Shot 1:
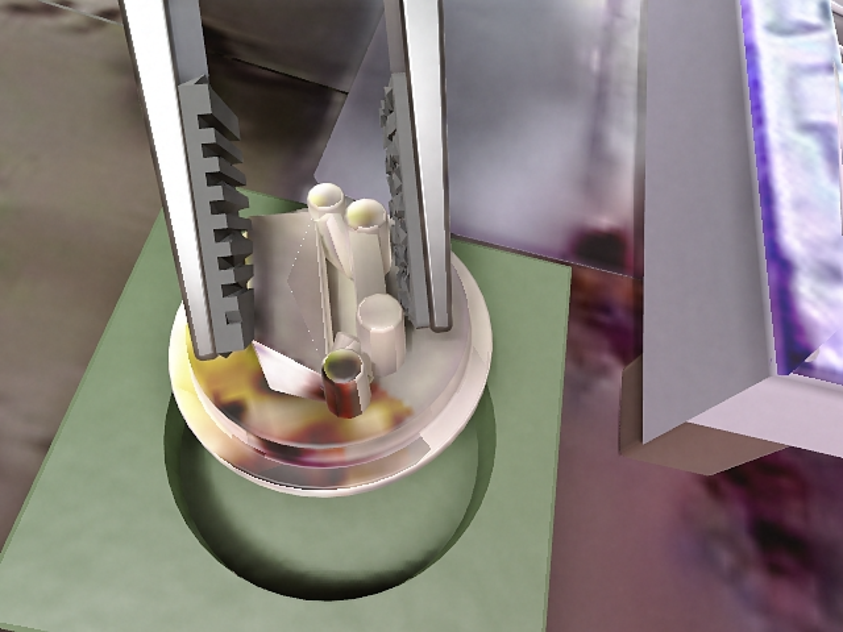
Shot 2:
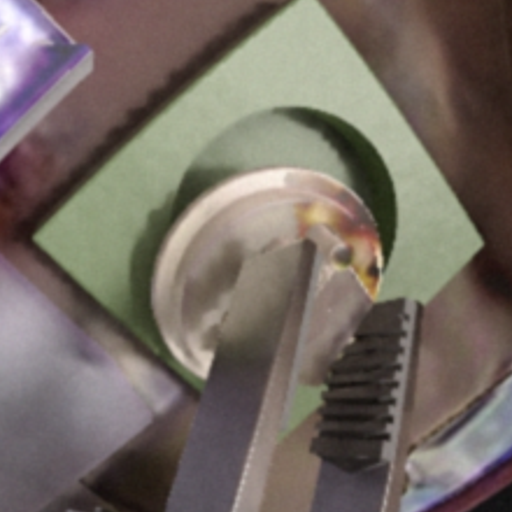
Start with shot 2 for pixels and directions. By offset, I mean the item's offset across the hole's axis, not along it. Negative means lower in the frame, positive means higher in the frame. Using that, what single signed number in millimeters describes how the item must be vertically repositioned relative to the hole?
+13.2 mm

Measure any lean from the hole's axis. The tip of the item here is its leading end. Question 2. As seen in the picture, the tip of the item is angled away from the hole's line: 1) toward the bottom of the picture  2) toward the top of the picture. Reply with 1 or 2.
2

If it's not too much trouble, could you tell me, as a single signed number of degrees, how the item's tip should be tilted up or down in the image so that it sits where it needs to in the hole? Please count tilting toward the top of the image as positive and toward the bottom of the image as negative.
-8°

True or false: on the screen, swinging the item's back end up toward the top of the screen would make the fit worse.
False

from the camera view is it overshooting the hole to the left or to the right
to the left

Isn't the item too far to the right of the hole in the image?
No

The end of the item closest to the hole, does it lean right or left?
It leans left.
